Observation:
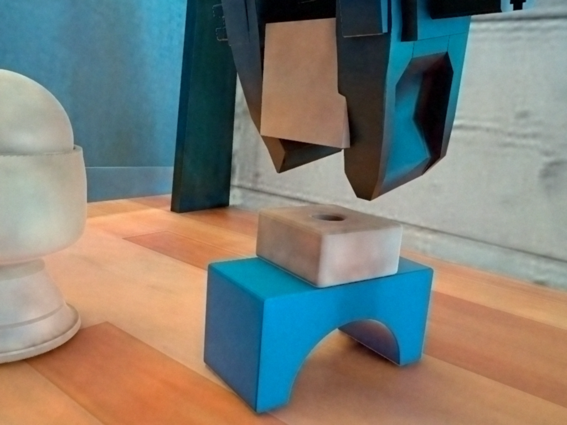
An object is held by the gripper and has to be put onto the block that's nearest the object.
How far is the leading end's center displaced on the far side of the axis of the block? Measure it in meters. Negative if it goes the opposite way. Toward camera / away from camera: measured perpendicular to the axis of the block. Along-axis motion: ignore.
-0.0002

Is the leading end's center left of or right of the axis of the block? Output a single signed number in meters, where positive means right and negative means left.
-0.0001

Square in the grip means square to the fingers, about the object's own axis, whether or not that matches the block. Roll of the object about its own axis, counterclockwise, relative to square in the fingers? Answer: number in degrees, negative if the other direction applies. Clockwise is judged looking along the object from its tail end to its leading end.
6

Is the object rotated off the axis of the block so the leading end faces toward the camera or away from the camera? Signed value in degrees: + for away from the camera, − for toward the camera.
1

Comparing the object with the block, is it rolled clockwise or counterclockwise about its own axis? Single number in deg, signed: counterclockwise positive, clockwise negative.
7

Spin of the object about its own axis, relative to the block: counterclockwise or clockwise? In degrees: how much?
7° counterclockwise
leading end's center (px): (336, 140)
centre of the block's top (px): (329, 216)
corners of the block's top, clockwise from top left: (255, 207), (333, 202), (407, 224), (323, 233)
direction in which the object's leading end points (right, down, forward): [-0.06, 0.97, 0.23]
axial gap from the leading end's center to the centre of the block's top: 0.0209 m
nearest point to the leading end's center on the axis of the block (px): (336, 140)
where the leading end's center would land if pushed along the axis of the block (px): (328, 216)
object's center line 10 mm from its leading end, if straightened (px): (339, 102)
